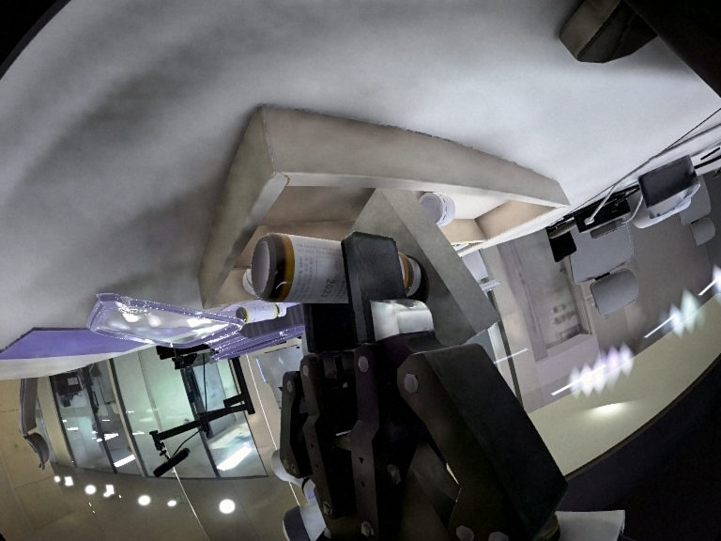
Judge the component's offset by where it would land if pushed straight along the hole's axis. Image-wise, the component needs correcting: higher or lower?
Lower
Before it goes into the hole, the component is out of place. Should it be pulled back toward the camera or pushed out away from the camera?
Pushed out
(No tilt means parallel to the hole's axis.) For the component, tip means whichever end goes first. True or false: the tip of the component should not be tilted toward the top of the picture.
False
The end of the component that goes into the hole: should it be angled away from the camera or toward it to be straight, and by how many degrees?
Toward the camera, 2°
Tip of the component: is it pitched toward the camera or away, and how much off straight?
Away, 2°
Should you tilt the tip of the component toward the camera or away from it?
toward
